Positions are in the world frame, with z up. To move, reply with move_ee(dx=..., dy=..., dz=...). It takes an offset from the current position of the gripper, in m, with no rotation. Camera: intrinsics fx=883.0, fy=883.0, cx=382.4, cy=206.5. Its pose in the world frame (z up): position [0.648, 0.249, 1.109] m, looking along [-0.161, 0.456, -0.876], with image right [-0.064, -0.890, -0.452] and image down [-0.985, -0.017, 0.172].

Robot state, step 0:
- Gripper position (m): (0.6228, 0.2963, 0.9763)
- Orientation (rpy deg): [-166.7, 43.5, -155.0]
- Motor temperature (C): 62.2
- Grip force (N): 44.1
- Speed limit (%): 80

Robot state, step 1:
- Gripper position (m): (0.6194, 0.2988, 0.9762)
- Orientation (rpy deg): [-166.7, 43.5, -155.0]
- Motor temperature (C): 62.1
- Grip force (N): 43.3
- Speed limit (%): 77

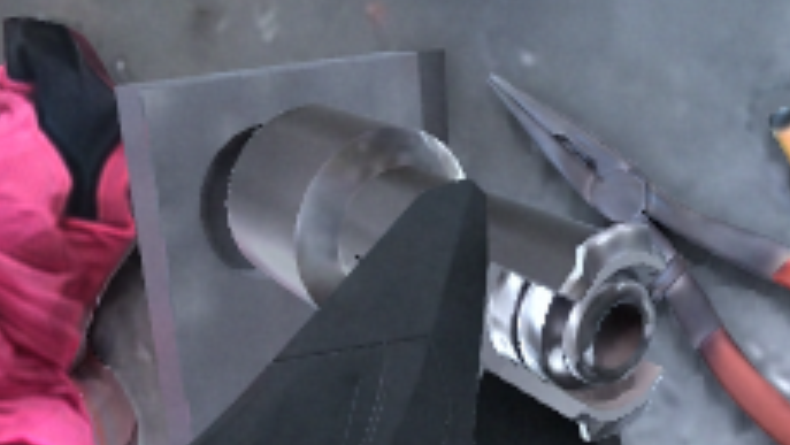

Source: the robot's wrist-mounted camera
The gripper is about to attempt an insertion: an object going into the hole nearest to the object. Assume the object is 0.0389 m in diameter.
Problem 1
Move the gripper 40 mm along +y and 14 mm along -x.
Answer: move_ee(dx=-0.0140, dy=0.0400, dz=0.0000)

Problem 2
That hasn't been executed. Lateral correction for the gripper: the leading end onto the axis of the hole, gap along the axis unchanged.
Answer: move_ee(dx=-0.0080, dy=-0.0046, dz=-0.0093)

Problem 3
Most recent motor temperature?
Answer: 62.1 C
